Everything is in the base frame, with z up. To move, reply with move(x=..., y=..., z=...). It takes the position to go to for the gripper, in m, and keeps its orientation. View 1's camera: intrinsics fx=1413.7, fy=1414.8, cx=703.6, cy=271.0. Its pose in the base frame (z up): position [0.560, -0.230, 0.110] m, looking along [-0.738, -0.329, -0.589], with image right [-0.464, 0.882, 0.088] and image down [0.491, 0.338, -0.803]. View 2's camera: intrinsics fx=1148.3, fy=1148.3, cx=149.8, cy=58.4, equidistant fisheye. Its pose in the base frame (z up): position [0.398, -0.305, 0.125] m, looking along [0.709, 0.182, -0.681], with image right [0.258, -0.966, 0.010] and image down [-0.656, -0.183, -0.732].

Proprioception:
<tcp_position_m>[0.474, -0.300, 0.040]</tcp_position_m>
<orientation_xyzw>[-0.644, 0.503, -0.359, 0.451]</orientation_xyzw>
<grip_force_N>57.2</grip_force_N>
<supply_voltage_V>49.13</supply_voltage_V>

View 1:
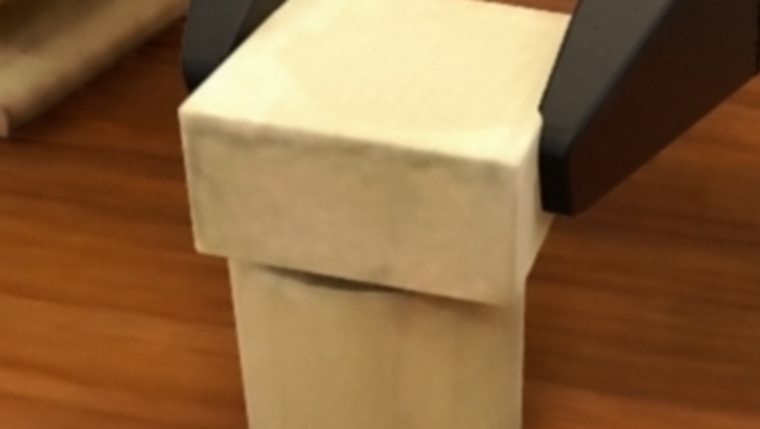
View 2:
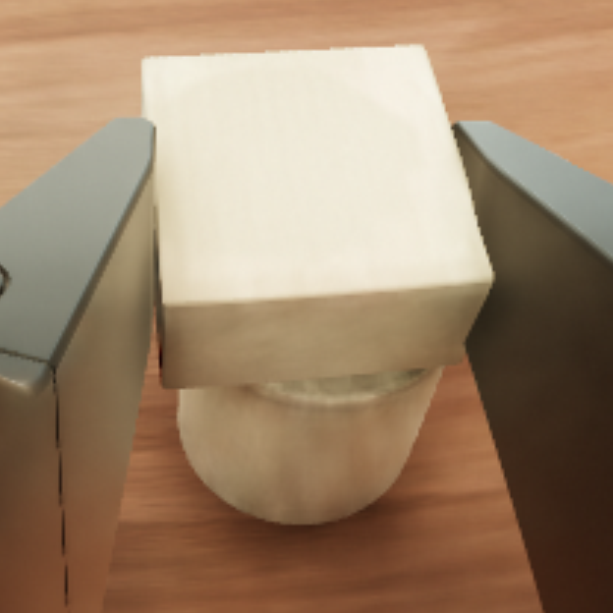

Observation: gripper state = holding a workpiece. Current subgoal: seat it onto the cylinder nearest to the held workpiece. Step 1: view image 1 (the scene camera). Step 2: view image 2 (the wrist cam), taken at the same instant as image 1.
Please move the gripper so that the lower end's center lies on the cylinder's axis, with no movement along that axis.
move(x=0.474, y=-0.304, z=0.040)

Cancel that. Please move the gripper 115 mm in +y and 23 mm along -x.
move(x=0.451, y=-0.185, z=0.040)
